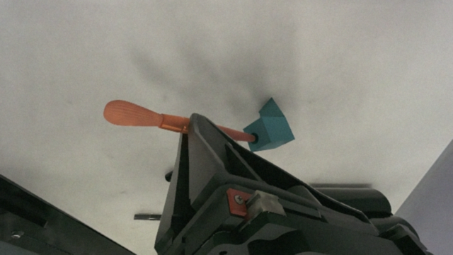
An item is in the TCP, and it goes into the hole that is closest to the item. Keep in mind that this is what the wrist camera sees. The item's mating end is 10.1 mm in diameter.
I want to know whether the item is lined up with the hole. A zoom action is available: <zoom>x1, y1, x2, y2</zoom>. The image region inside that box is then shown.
<zoom>190, 90, 290, 190</zoom>
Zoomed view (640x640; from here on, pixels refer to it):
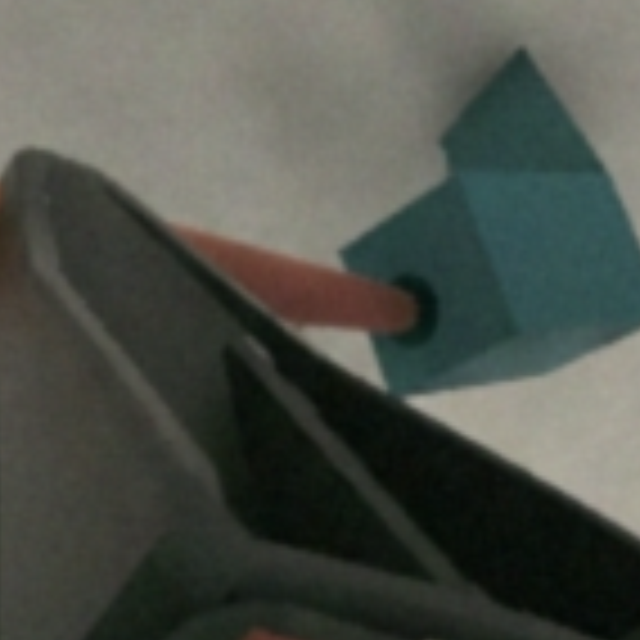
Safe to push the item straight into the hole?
Not yet. Tilt the item's rear end 11° down in the image and 2° away from the camera, pivoting on its leading end. Then push it straight in.
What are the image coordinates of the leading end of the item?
(405, 313)
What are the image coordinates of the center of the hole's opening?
(409, 311)
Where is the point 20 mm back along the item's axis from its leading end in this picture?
(313, 294)
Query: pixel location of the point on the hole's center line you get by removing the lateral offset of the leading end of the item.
(406, 311)
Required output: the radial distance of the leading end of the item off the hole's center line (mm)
0.3 mm
